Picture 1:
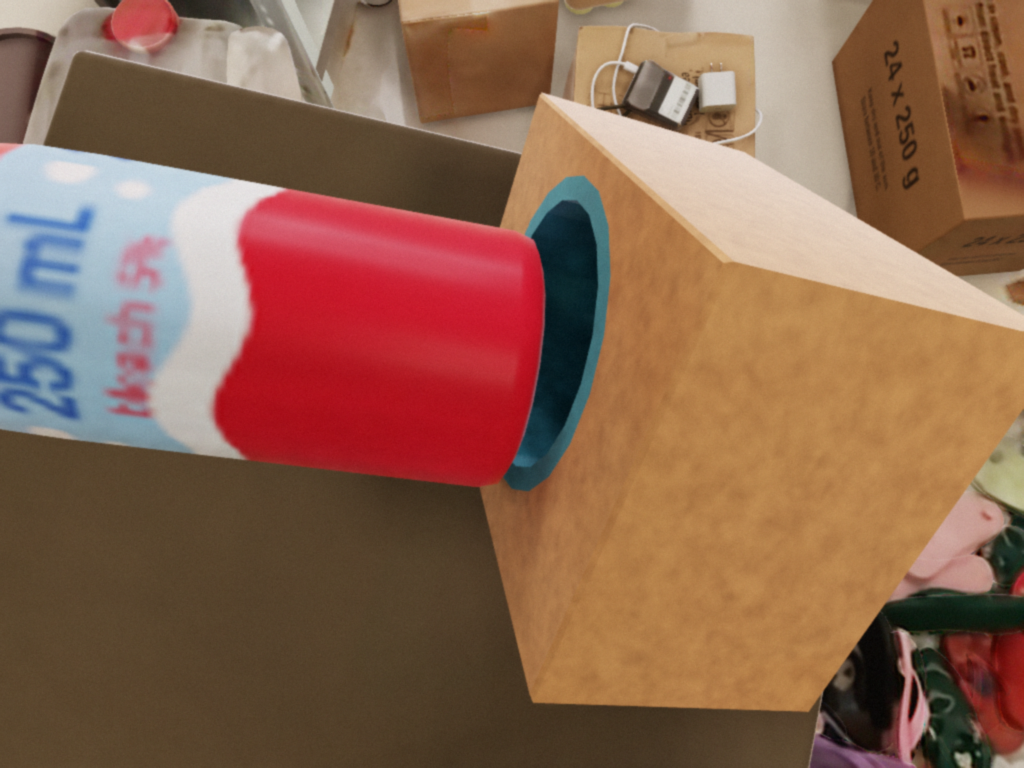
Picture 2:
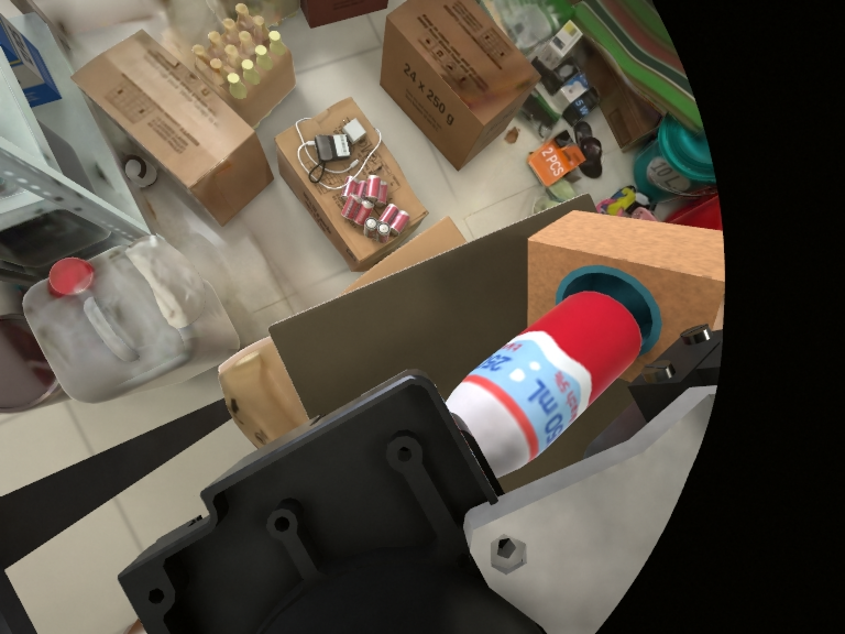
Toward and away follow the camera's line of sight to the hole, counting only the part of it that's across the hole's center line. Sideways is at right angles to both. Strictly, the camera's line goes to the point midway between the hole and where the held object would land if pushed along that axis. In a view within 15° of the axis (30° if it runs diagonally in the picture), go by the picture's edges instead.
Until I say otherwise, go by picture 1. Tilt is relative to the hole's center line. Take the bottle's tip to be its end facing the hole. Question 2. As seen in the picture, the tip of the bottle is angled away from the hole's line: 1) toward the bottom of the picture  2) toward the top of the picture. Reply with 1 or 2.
2
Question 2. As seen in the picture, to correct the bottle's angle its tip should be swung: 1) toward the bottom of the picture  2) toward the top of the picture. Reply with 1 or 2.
1
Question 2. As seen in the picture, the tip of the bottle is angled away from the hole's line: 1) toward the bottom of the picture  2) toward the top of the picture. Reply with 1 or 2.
2
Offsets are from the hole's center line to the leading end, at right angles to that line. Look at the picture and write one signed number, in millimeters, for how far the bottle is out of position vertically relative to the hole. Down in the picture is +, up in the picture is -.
+6 mm
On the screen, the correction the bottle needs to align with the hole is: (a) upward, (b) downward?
(a) upward
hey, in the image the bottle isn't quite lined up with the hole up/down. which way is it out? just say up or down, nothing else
down
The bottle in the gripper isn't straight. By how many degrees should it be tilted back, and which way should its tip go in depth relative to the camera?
7°, tip away from the camera
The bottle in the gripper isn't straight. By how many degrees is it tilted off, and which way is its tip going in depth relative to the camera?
7°, tip toward the camera
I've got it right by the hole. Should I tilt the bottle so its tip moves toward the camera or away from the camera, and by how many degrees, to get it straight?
Tip away from the camera, 7°
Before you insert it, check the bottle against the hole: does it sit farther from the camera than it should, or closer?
Farther
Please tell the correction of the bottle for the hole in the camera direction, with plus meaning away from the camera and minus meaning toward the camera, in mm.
-2 mm
